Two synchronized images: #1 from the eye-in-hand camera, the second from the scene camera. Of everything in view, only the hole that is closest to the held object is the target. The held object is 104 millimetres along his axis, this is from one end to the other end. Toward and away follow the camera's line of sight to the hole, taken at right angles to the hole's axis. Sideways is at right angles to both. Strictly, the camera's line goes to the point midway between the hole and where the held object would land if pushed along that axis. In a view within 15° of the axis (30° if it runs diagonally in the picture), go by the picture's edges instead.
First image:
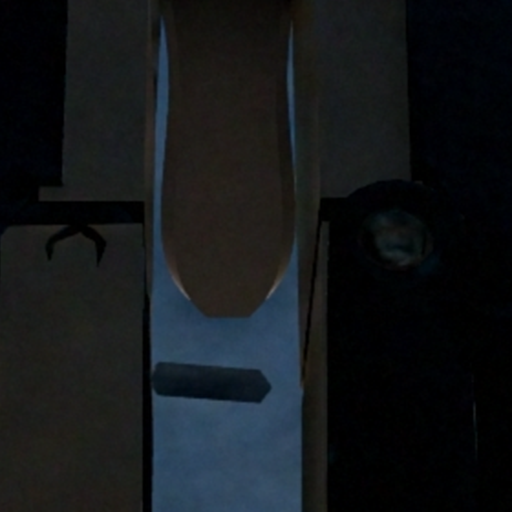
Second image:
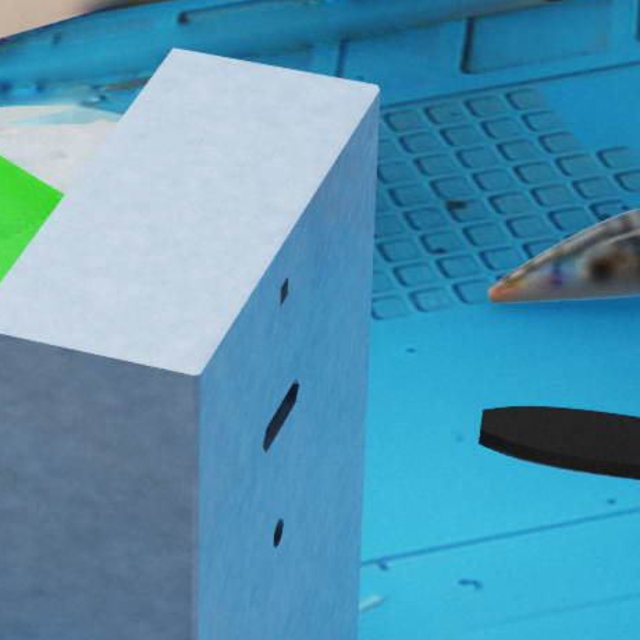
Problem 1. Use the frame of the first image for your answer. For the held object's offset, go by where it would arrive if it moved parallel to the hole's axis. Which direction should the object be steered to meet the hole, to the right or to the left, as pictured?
It should be steered to the right.
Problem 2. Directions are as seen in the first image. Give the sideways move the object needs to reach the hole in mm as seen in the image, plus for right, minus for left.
+1.9 mm
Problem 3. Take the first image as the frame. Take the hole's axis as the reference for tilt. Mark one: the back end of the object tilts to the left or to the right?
left
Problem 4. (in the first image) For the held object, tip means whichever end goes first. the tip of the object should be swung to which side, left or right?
left
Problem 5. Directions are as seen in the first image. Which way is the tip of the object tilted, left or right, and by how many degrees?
Right, 12 degrees
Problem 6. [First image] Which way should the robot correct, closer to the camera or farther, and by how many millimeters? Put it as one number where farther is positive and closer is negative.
+3.4 mm
